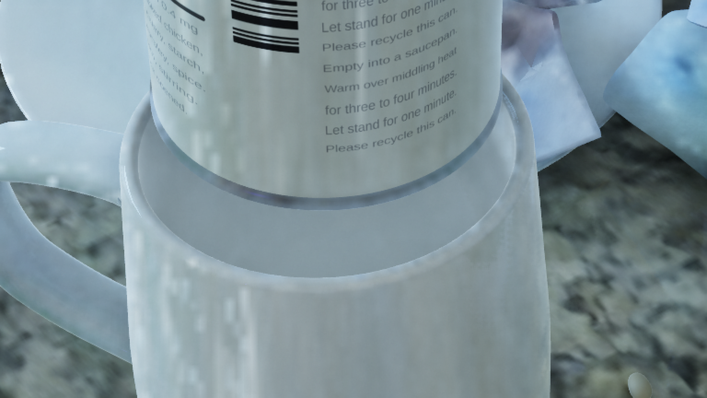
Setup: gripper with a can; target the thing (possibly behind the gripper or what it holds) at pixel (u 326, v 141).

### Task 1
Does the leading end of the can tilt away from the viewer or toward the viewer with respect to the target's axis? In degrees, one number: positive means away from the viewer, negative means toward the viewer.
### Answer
1

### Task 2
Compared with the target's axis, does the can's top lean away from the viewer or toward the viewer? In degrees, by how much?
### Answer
Toward, 1 degree

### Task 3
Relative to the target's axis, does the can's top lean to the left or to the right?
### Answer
Right

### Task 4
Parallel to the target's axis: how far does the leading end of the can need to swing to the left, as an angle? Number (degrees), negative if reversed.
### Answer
-2

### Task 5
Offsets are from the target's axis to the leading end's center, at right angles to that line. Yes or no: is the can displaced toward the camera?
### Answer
No

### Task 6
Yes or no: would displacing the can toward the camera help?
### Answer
Yes

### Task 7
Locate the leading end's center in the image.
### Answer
(326, 89)

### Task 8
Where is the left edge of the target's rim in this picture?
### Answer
(133, 156)

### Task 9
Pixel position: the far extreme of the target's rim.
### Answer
(317, 21)

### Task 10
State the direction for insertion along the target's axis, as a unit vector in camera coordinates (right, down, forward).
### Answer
[0.05, 0.73, 0.68]

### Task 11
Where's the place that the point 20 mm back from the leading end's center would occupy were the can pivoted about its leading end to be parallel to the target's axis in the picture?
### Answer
(321, 16)

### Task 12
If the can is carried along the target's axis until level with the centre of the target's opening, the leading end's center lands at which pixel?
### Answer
(328, 119)

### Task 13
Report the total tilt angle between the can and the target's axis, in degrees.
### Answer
2 degrees
